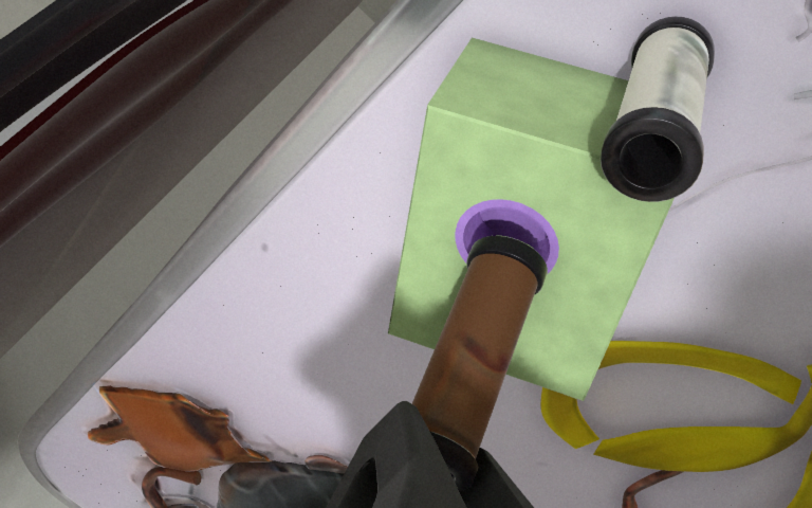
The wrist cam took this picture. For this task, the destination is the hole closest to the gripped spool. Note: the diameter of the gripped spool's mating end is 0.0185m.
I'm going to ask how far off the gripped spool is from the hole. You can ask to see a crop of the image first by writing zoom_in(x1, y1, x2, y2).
zoom_in(410, 158, 760, 508)
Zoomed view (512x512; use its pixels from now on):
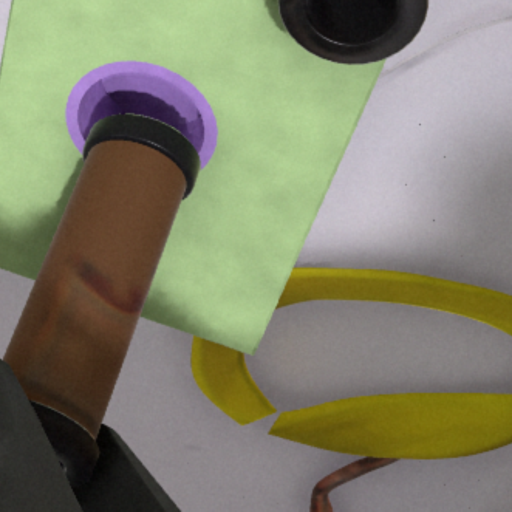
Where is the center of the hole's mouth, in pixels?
(140, 126)
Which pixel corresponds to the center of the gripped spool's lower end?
(145, 148)
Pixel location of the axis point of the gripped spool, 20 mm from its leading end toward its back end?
(105, 251)
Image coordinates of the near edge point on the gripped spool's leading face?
(157, 117)
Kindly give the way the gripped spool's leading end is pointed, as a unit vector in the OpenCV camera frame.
[0.37, -0.77, 0.52]
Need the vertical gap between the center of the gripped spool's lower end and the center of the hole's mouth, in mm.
5.3
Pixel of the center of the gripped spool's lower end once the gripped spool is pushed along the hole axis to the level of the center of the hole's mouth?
(152, 129)
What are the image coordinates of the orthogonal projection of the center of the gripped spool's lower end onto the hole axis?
(132, 145)
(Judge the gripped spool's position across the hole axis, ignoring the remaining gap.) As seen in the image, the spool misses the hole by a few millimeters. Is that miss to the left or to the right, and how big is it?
To the right, 2.1 mm
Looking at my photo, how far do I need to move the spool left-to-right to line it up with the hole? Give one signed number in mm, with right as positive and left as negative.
-2.1 mm
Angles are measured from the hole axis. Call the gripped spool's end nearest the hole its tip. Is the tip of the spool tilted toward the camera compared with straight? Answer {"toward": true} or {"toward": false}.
{"toward": true}
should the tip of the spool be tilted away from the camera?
yes
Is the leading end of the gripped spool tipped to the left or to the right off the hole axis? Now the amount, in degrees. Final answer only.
1° right
